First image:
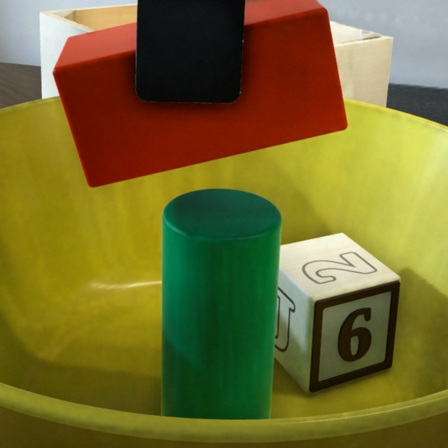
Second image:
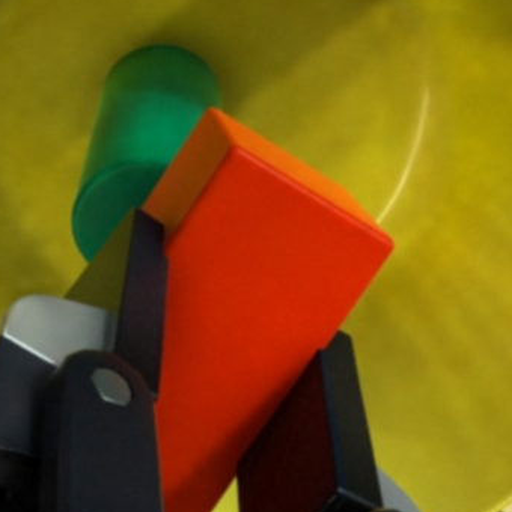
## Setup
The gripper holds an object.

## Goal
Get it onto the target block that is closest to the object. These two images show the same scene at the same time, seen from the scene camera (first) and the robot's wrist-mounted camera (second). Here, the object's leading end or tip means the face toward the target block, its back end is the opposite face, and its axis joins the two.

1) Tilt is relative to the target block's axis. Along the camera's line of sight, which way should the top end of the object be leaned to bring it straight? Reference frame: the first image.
Away from the camera

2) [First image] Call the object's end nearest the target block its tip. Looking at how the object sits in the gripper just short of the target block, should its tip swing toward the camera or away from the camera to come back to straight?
Its tip should swing 2° toward the camera.

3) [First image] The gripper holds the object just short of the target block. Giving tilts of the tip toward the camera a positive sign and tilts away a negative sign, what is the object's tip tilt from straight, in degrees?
-2°

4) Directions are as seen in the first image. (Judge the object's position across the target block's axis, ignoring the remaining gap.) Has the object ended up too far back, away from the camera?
Yes

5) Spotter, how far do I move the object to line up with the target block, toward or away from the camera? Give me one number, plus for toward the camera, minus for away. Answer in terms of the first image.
+7.1 mm

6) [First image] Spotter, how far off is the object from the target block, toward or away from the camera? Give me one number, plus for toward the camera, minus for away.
-7.1 mm

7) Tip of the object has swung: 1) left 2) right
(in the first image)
2

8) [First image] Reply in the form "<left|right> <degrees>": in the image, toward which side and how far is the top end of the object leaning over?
left 15

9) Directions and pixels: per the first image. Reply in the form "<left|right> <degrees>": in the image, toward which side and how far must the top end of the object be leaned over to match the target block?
right 15

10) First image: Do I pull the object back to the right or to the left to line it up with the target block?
right
